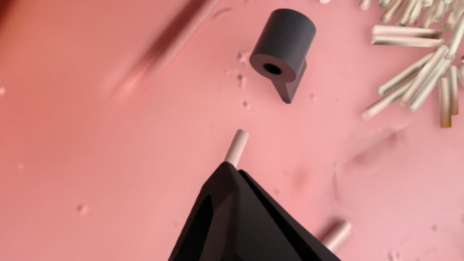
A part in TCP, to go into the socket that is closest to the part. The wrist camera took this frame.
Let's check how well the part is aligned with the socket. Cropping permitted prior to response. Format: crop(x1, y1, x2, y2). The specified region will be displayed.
crop(170, 0, 340, 170)
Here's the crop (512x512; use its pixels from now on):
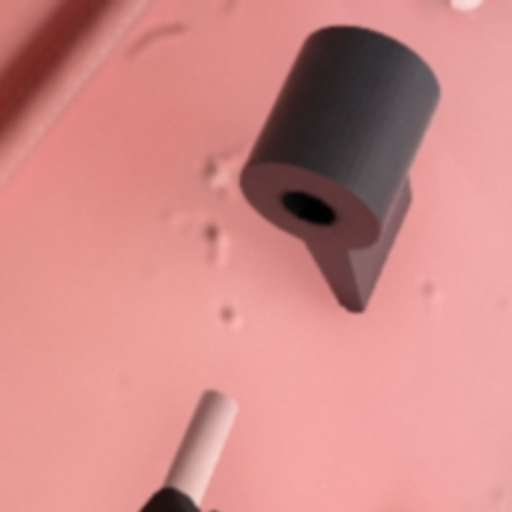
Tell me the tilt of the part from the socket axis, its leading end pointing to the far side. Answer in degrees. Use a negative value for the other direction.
2
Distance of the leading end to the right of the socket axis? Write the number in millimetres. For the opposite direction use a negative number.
0
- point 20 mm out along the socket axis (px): [248, 340]
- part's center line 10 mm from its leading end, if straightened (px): [187, 469]
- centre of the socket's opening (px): [308, 208]
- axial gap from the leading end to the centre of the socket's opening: 28 mm
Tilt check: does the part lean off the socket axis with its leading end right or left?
left
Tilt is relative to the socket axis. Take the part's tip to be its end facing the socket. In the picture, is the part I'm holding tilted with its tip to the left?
Yes
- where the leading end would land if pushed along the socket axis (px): [307, 208]
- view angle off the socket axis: 64 degrees
